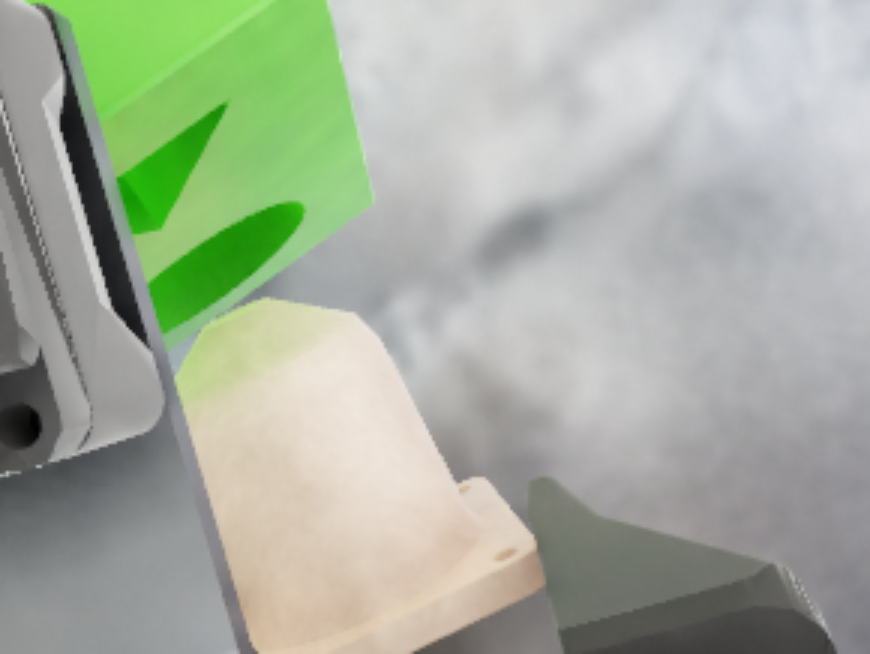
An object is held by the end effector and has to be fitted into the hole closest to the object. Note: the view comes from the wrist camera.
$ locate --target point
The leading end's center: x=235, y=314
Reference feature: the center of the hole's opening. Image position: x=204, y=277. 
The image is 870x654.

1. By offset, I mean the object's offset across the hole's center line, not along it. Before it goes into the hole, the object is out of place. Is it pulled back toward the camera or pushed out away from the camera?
Pulled back
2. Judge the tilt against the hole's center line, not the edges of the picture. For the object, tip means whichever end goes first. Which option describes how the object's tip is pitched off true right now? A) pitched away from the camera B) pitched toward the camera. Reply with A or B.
B
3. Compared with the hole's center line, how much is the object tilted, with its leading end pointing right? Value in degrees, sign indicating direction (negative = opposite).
10
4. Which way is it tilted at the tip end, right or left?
right
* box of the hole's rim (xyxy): [100, 201, 305, 351]
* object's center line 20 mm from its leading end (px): x=302, y=455
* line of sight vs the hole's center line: 77 degrees
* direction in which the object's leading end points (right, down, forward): [-0.42, -0.90, -0.08]
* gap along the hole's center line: 8 mm
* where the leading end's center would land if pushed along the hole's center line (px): x=198, y=262
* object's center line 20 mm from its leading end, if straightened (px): x=327, y=443
